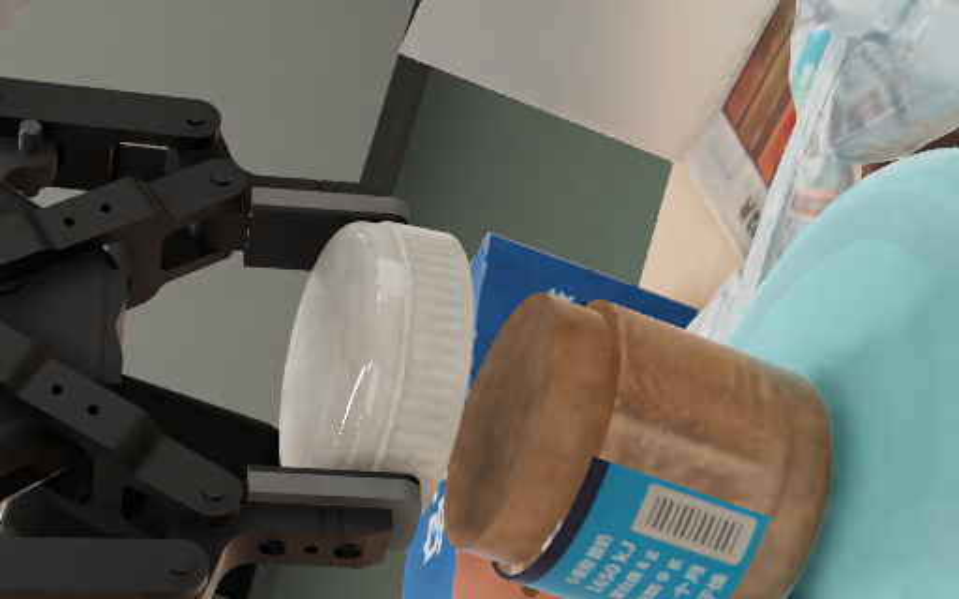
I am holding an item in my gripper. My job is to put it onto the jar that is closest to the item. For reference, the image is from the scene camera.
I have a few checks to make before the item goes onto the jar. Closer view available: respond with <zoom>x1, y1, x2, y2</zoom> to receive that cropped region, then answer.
<zoom>180, 29, 750, 599</zoom>
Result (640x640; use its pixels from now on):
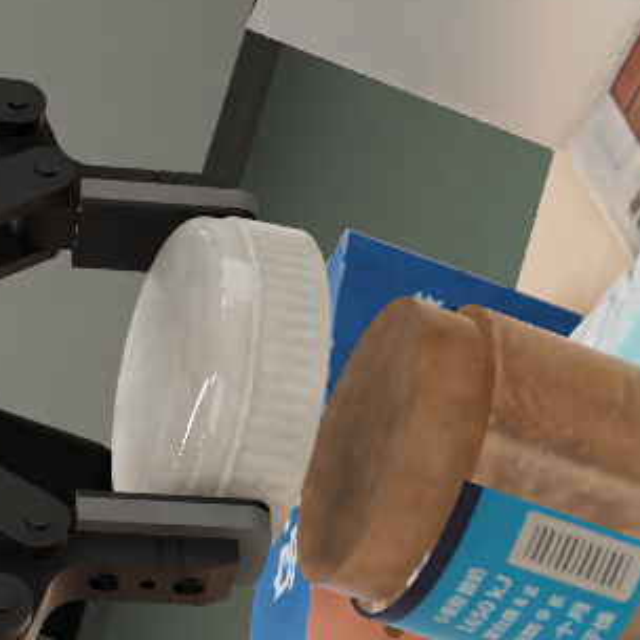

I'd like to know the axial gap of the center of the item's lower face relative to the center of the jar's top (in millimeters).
19

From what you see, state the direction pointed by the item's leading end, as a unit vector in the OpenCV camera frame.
[0.93, 0.18, 0.32]

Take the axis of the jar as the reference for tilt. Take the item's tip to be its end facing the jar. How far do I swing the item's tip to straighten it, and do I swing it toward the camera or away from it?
4°, toward the camera

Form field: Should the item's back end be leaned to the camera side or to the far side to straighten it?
The back end should be leaned 4° to the far side.

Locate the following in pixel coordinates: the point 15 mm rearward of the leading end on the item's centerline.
[200, 385]

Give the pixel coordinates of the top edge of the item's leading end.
[301, 230]

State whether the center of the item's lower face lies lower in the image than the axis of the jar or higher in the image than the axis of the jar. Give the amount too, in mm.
2 mm higher

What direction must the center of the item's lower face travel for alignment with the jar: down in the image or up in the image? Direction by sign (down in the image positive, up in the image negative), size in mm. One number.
2

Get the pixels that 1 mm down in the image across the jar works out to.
4.9

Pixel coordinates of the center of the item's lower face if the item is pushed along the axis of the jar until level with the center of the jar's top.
[351, 426]

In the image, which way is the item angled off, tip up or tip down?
Tip up

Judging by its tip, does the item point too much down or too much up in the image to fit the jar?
up

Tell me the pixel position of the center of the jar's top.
[358, 438]

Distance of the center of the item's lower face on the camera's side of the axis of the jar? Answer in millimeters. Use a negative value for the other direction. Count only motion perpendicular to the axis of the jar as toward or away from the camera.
-8

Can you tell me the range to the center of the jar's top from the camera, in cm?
50.2 cm

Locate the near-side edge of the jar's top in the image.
[401, 453]

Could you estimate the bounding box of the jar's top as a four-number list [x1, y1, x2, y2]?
[296, 295, 424, 585]

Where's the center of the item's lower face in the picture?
[269, 397]
